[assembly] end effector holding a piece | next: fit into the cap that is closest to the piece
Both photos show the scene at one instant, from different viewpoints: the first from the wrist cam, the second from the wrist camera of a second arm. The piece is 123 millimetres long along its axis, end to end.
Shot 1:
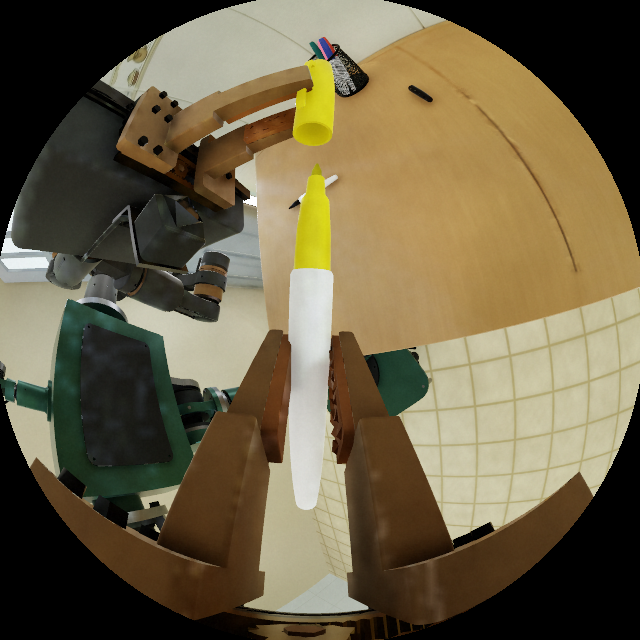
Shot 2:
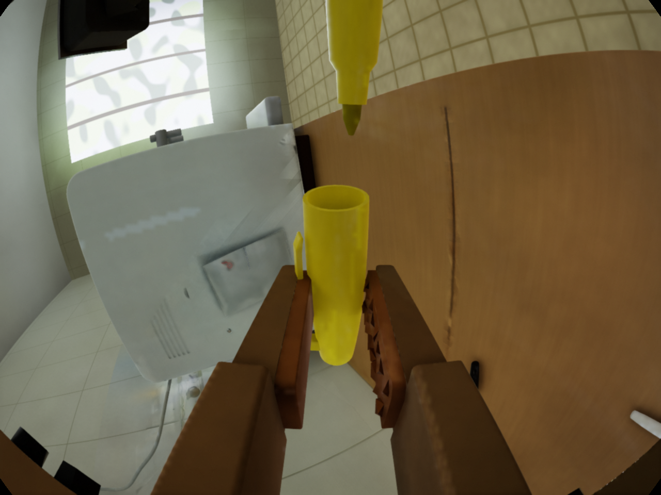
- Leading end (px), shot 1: (317, 164)
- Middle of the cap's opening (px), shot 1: (312, 134)
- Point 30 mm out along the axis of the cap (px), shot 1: (305, 207)
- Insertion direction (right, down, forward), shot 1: [0.05, -1.00, -0.04]
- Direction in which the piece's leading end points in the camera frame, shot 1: [0.04, -1.00, -0.07]
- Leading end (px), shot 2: (351, 134)
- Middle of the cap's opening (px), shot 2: (335, 196)
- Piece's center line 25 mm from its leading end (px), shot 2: (354, 5)
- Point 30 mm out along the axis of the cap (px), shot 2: (334, 39)
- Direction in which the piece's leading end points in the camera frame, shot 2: [-0.01, 0.83, 0.55]
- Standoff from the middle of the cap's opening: 12.1 mm
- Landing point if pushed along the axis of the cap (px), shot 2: (350, 193)
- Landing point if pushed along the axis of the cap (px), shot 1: (319, 138)
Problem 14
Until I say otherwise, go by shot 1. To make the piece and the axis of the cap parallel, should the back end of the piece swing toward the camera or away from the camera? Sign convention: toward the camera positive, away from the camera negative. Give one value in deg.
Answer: 1
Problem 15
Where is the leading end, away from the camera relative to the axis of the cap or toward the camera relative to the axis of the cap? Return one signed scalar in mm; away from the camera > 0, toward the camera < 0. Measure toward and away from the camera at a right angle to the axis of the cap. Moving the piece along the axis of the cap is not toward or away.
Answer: 2.3
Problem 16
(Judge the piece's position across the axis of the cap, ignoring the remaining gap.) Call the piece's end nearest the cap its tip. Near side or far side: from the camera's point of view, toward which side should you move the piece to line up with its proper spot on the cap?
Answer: Near side
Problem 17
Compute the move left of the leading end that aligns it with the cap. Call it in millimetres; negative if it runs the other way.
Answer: 2.4
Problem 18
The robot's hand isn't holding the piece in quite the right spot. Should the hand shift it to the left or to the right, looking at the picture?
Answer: It should shift it to the left.
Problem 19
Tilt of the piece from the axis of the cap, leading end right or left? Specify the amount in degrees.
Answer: Left, 1°
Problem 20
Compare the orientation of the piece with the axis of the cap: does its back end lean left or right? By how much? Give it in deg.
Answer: Right, 1°
